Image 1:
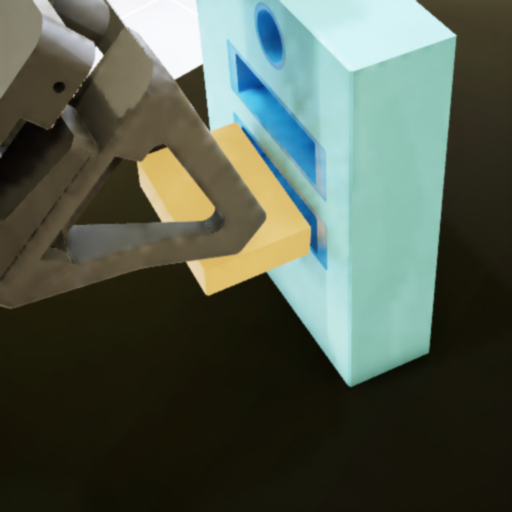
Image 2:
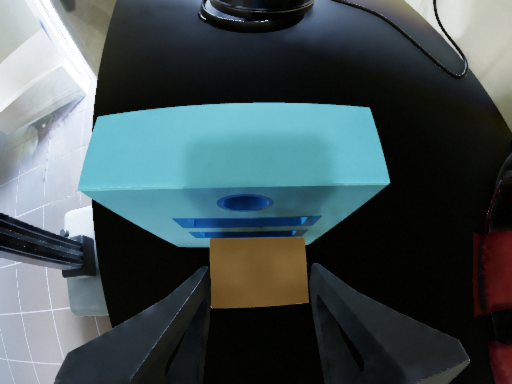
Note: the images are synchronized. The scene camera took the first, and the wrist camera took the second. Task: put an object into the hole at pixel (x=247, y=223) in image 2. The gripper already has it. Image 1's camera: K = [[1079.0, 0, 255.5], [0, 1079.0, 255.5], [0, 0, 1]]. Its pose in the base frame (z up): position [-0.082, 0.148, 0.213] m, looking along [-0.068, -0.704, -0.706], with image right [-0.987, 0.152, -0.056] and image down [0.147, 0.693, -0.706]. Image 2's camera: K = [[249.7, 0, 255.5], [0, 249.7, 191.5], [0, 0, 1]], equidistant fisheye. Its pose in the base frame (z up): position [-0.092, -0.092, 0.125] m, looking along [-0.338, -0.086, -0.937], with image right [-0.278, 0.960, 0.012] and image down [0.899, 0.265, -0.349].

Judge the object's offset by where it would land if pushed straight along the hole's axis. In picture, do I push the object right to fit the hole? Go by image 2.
No
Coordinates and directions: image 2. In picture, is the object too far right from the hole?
Yes
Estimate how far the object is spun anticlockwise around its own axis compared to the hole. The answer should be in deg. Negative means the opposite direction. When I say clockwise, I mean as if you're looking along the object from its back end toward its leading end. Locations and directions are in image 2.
-8
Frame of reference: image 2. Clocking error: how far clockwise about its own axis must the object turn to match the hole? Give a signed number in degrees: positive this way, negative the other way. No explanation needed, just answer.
-8
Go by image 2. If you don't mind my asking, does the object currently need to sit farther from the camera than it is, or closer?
closer
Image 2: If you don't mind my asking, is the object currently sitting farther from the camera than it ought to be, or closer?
farther
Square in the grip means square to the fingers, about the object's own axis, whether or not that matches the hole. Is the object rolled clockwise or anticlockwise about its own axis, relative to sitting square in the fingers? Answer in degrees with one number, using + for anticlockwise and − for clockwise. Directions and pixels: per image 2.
-9
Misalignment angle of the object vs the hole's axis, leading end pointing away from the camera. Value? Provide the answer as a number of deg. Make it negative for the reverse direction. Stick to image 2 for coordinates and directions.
-1
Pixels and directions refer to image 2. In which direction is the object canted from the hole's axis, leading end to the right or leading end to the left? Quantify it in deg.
left, 1°
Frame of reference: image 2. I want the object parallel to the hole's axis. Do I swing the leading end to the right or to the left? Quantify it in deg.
right, 1°
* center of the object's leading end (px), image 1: [272, 185]
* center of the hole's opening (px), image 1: [274, 116]
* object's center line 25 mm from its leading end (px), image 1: [198, 215]
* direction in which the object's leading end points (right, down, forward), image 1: [0.89, -0.36, 0.28]
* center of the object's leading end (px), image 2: [256, 239]
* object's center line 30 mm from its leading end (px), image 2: [259, 297]
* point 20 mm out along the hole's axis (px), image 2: [248, 269]
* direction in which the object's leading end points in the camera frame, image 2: [-0.04, -0.94, 0.34]
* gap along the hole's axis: 3.9 mm
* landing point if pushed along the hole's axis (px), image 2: [256, 232]
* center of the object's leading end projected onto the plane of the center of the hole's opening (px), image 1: [284, 181]
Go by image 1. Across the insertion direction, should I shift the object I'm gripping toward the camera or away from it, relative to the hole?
I should shift it toward the camera.
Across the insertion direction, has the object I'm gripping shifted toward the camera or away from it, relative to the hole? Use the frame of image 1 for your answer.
It has shifted away from the camera.
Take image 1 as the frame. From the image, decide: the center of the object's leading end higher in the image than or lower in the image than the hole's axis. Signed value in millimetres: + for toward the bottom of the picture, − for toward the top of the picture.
19.1
